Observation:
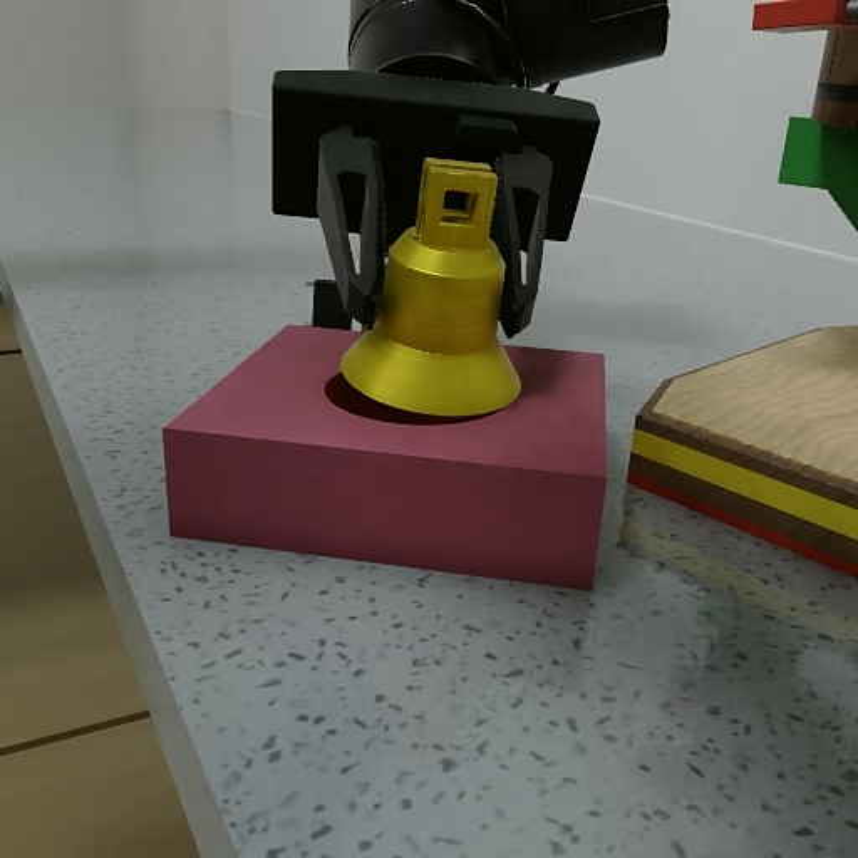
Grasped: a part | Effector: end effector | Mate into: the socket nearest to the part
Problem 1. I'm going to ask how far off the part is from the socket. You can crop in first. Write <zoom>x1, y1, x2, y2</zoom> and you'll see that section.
<zoom>190, 20, 650, 480</zoom>
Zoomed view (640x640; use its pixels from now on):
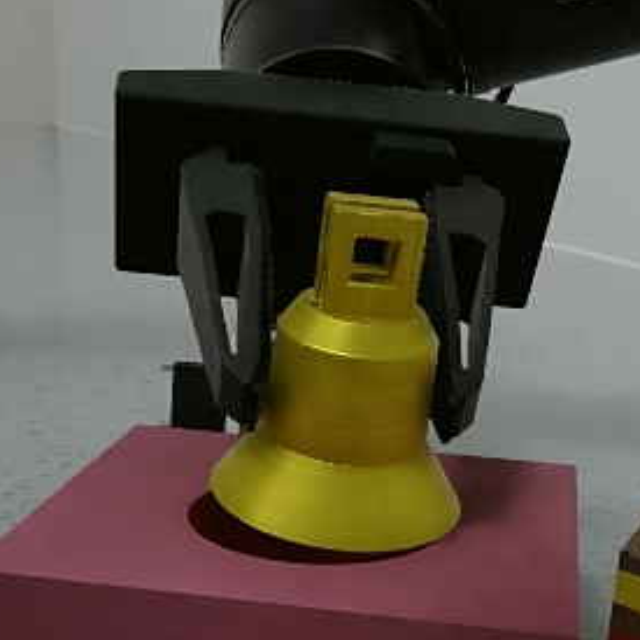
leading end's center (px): (335, 491)
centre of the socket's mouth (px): (316, 516)
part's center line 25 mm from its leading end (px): (351, 380)
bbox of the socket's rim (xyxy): [187, 475, 444, 564]
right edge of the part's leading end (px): (459, 506)
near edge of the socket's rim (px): (313, 564)
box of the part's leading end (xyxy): [210, 439, 459, 552]
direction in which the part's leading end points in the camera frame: [-0.13, 0.87, 0.48]
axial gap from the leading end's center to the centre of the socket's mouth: 5 mm
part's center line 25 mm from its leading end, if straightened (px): (341, 375)
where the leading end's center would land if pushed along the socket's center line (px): (334, 511)

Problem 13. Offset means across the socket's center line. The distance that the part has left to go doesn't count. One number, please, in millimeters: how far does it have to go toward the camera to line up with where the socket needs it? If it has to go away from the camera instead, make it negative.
+4 mm

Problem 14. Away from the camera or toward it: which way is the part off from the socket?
away

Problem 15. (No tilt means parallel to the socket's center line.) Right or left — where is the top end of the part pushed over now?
It is pushed over to the right.

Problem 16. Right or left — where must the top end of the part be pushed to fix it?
It must be pushed to the left.

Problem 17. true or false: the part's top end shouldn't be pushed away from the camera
false

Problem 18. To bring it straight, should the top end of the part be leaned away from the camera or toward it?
Lean it 6.6 degrees away from the camera.
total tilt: 8.2 degrees
